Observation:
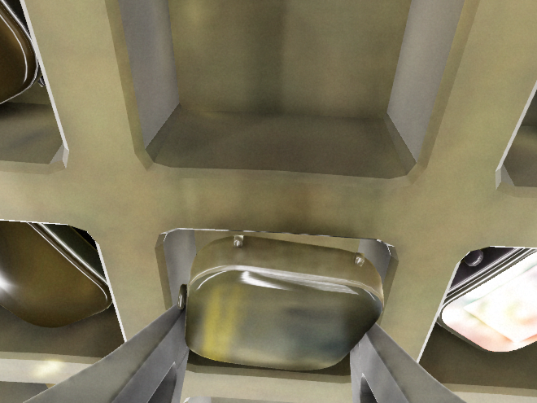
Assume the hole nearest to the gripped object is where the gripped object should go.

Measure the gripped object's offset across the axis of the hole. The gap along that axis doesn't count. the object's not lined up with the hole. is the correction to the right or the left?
to the left

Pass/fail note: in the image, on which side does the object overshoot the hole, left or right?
Right

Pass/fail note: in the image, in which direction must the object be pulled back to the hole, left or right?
Left

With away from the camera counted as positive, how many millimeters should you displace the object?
21.9 mm

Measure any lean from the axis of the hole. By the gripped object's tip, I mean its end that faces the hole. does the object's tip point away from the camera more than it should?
no

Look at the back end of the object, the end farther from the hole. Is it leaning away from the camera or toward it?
Away
